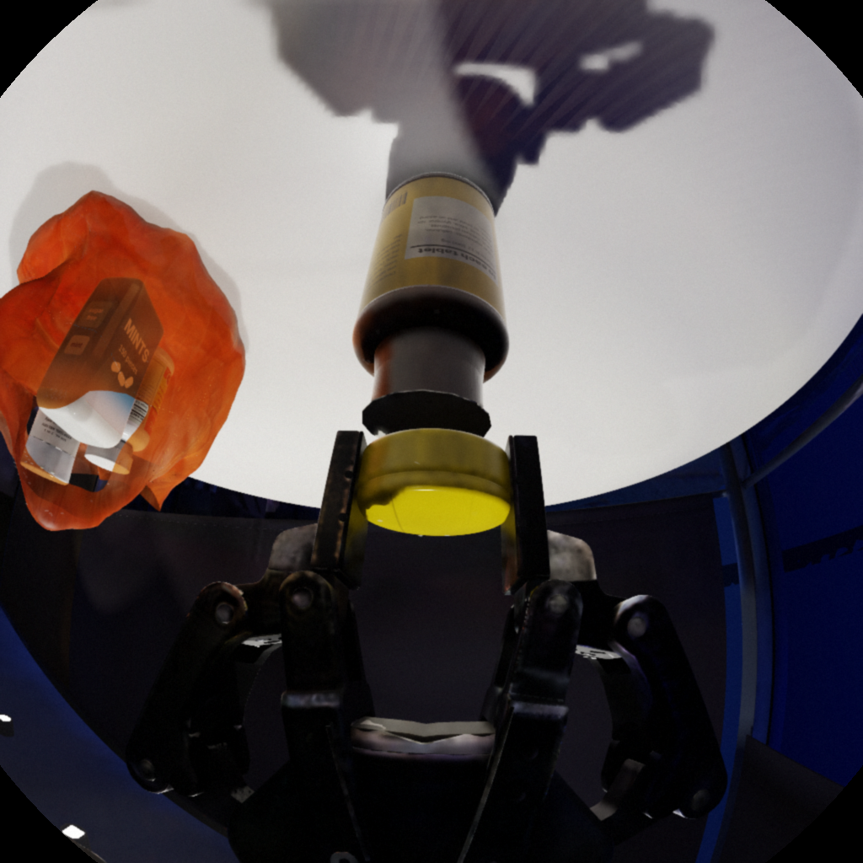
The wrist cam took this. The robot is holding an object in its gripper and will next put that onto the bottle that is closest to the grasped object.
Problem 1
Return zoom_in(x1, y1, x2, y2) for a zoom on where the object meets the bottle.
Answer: zoom_in(270, 290, 580, 600)
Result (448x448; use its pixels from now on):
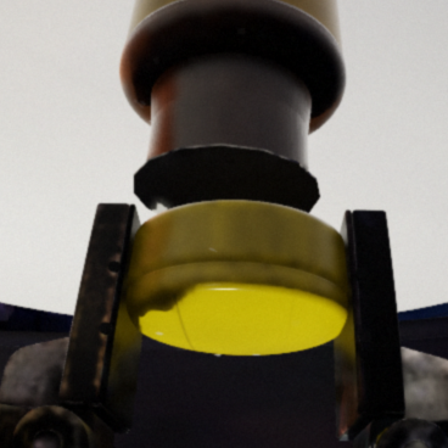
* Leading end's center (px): (239, 254)
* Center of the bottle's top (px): (226, 195)
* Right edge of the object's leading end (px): (343, 258)
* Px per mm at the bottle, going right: 5.1
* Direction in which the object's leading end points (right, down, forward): [0.04, -0.86, 0.51]
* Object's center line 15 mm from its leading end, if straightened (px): (236, 333)
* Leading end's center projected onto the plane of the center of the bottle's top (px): (241, 196)
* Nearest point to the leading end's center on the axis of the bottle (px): (223, 253)
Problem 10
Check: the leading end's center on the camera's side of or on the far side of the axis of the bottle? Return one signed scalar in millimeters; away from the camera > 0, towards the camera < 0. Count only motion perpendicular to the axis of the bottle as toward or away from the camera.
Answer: 0.3
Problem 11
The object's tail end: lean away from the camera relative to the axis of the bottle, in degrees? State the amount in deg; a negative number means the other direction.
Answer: -5.2
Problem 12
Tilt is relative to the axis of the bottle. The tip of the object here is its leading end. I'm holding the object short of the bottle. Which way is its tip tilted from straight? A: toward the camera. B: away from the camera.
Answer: B
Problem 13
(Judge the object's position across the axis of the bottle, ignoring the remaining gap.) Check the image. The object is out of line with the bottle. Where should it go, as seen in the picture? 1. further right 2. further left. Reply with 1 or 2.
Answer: 2
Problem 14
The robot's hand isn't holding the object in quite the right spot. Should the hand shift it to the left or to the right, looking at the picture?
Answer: It should shift it to the left.
